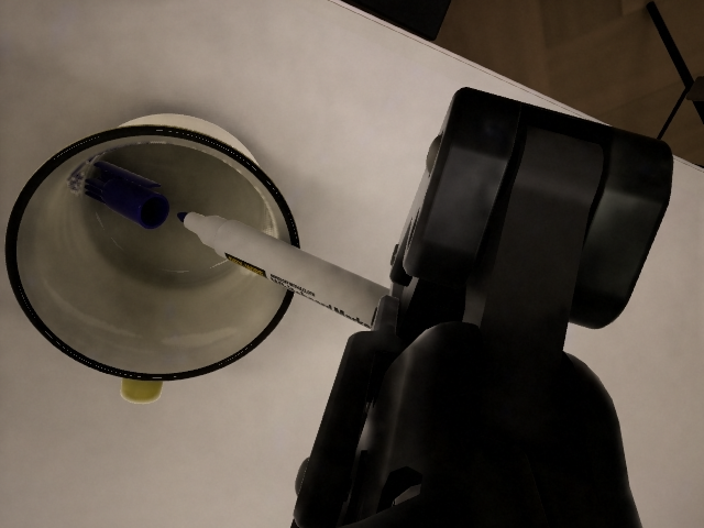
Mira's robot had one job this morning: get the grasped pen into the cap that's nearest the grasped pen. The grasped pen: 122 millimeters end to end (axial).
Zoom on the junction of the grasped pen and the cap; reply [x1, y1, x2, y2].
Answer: [130, 140, 250, 260]
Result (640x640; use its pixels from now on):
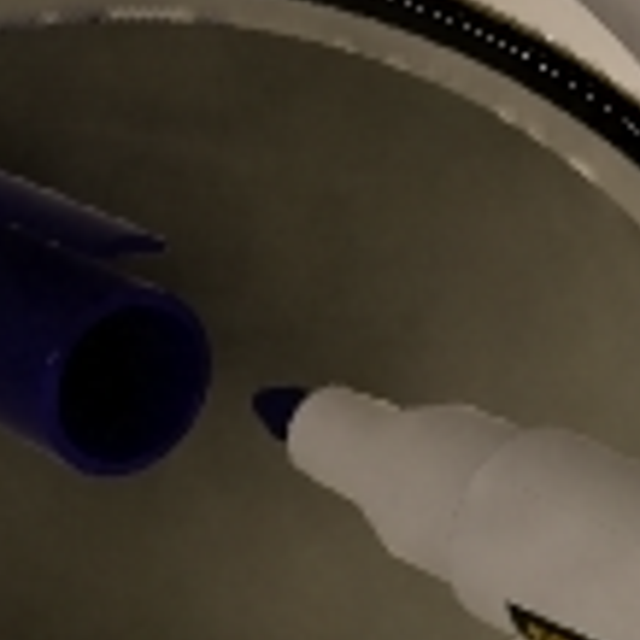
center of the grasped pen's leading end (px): [258, 398]
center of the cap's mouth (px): [130, 384]
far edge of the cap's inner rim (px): [189, 412]
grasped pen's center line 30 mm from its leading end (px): [540, 531]
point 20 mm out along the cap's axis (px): [302, 469]
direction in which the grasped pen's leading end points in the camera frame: [-0.83, -0.36, 0.42]
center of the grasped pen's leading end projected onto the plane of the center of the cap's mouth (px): [147, 345]
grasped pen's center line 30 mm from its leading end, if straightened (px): [539, 534]
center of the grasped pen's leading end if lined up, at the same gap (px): [241, 439]
